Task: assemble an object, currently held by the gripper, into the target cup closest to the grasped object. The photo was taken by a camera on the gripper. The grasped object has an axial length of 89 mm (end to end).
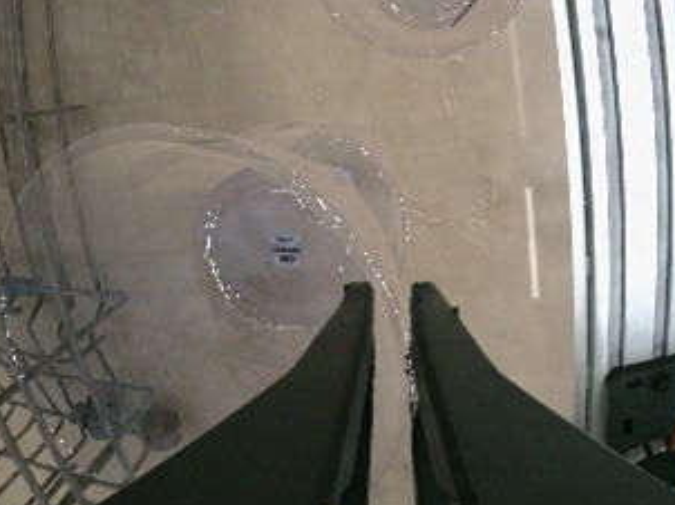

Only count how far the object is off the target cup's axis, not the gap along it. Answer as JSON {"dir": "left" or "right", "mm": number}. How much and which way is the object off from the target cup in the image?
{"dir": "right", "mm": 2.6}

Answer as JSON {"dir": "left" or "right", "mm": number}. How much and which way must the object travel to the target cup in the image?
{"dir": "left", "mm": 2.6}

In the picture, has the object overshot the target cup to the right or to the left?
It has overshot to the right.

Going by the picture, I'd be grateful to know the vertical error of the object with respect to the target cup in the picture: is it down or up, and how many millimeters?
Up, 2.2 mm

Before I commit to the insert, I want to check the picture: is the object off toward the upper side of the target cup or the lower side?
It's off toward the upper side in the picture.

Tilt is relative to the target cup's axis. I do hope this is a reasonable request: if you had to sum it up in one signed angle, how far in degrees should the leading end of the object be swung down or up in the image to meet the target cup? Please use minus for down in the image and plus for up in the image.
+7°

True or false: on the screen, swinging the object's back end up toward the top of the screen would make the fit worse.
True

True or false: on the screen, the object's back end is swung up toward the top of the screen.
True

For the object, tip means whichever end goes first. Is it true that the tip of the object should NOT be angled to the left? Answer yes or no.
yes

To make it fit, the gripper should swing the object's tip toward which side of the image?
Right

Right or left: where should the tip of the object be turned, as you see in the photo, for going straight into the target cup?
right
